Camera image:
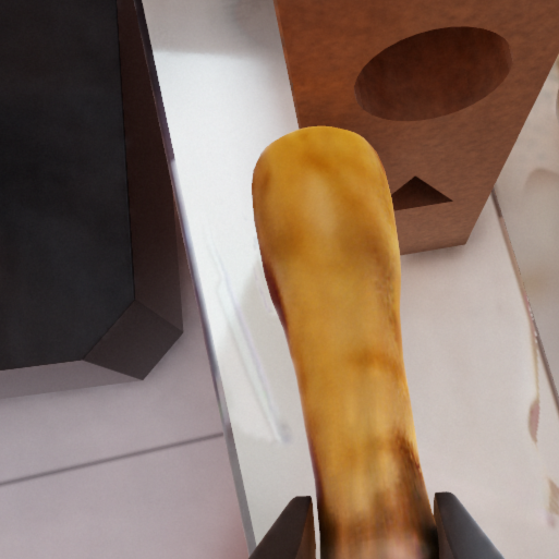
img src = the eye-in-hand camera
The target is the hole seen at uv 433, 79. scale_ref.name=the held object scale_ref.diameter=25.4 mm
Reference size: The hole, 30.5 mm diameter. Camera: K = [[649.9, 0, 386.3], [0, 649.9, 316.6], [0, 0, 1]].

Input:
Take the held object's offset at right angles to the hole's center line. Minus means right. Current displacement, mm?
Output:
24.9 mm
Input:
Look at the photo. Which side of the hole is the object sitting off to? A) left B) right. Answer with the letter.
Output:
A
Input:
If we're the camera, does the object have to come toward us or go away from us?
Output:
toward us
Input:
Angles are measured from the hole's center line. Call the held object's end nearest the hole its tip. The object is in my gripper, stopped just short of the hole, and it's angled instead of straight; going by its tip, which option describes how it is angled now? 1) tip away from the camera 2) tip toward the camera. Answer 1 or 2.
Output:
1
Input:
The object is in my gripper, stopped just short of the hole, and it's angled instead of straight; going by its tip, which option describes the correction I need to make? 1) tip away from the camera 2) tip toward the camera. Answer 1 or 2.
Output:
2
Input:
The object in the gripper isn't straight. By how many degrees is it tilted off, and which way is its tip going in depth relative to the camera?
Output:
4°, tip away from the camera
